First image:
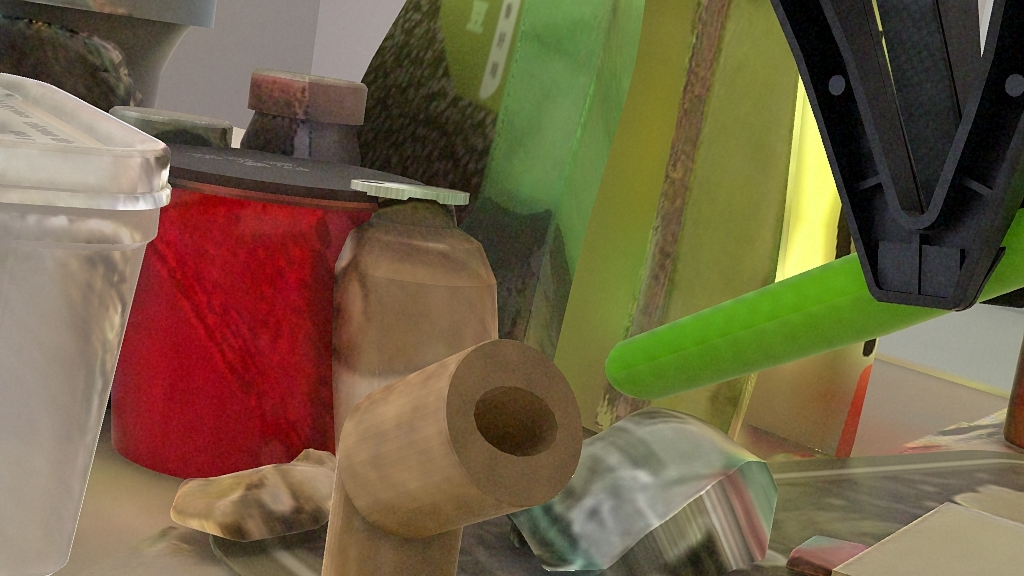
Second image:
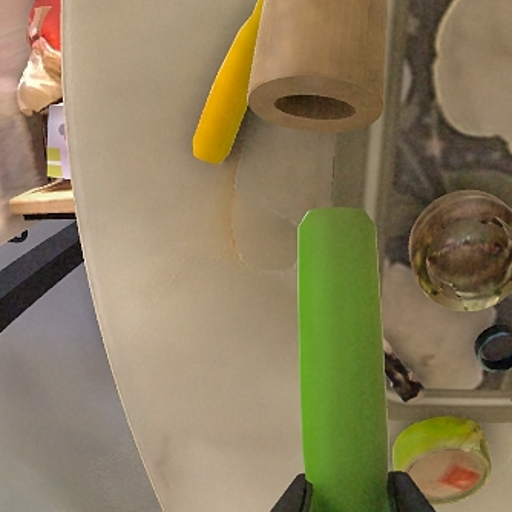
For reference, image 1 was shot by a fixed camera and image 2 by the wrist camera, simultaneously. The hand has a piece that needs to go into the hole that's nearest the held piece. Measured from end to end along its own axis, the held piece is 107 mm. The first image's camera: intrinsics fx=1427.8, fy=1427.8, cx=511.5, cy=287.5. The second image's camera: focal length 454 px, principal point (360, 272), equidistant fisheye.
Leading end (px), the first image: (629, 374)
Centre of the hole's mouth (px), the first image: (516, 421)
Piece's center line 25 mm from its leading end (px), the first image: (744, 335)
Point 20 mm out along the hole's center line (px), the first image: (586, 395)
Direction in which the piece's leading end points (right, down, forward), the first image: [-0.66, 0.28, 0.70]
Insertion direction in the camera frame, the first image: [-0.58, 0.28, 0.76]
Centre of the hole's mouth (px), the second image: (314, 107)
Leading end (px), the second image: (336, 211)
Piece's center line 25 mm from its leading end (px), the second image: (341, 335)
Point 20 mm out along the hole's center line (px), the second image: (307, 193)
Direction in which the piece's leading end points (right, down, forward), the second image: [-0.04, -1.00, 0.07]
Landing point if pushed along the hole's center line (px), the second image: (344, 104)
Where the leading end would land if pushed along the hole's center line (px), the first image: (543, 405)

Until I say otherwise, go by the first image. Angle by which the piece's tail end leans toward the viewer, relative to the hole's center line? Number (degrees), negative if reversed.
-5

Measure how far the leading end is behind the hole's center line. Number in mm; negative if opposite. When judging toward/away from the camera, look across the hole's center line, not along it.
+7

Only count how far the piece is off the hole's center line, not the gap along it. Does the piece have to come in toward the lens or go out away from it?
in

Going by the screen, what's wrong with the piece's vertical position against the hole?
It's high

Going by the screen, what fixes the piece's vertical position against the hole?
Bring it lower
